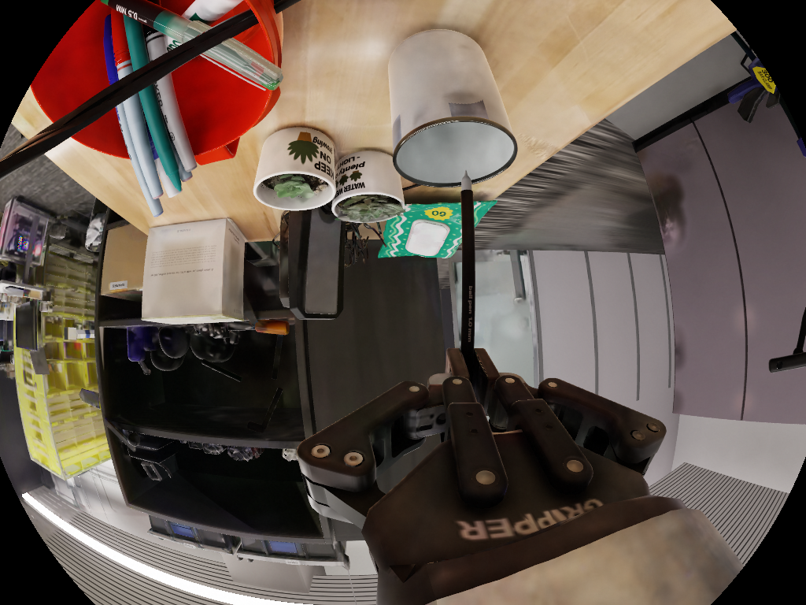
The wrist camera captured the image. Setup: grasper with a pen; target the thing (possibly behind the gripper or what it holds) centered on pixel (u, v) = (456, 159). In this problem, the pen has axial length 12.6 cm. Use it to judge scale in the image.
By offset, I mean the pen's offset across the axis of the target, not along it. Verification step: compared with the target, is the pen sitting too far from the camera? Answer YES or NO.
YES
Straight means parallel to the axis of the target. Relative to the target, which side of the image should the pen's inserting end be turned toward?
Left
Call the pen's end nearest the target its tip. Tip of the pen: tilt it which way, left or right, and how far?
6° to the left
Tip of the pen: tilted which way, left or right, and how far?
6° to the right
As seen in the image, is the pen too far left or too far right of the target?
Too far right
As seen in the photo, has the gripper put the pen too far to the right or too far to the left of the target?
It has put it too far to the right.
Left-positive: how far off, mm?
-4.5 mm
